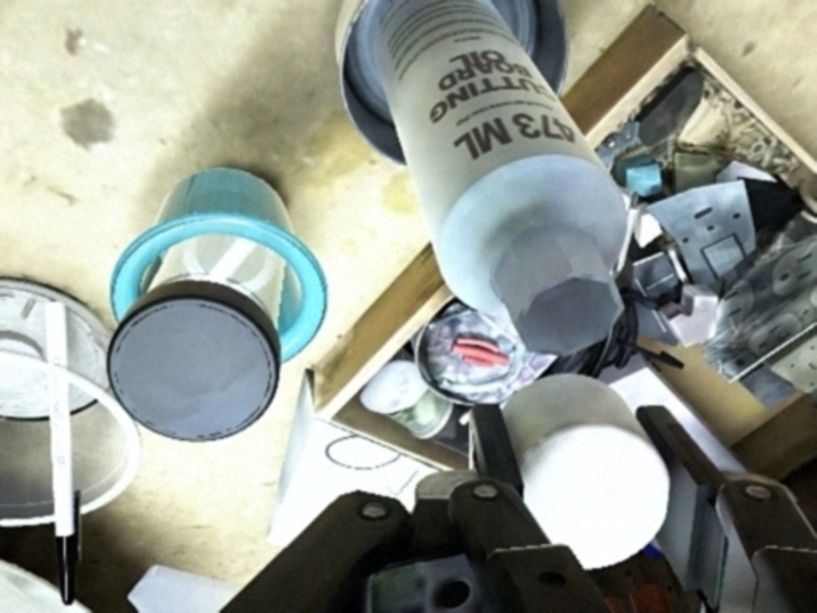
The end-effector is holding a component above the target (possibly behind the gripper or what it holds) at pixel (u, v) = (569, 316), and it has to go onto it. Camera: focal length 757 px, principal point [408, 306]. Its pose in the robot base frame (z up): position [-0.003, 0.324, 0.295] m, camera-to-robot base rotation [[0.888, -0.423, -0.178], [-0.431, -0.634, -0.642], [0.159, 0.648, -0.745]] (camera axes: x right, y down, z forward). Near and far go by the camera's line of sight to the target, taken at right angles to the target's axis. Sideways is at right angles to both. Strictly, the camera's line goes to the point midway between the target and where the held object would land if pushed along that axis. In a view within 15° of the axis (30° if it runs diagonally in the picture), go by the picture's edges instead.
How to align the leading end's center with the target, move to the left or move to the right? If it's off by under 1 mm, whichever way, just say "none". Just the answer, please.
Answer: Right

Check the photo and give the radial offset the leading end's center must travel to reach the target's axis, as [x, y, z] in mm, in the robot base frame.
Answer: [13.0, 11.9, 0.0]

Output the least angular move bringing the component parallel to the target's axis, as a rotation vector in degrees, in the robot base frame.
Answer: [26, -3, 0]

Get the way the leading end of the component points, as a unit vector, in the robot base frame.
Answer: [-0.05, -0.43, -0.90]

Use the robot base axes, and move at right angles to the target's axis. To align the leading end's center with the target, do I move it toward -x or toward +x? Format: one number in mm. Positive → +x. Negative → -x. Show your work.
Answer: Move to the right ≈ 12.5 mm, along [1.00, -0.04, 0.00]
Move further from the camera ≈ -12.4 mm, along [-0.04, -1.00, 0.00]
x: 12.5 × 1.0 + -12.4 × -0.04 = 13.0 mm
So: 13.0

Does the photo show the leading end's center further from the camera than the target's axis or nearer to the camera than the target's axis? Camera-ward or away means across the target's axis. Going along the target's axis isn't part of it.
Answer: Further

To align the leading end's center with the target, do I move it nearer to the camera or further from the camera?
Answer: Nearer

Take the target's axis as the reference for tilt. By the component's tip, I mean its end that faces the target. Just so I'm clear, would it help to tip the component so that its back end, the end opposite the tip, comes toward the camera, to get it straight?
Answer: No

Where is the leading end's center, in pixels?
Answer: [563, 439]

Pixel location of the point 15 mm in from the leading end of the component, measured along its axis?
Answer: [577, 472]

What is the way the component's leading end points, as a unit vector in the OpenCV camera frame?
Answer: [0.00, -0.29, 0.96]

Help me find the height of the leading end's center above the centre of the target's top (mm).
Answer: 22.6

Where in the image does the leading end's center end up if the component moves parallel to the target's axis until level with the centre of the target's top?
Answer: [534, 368]
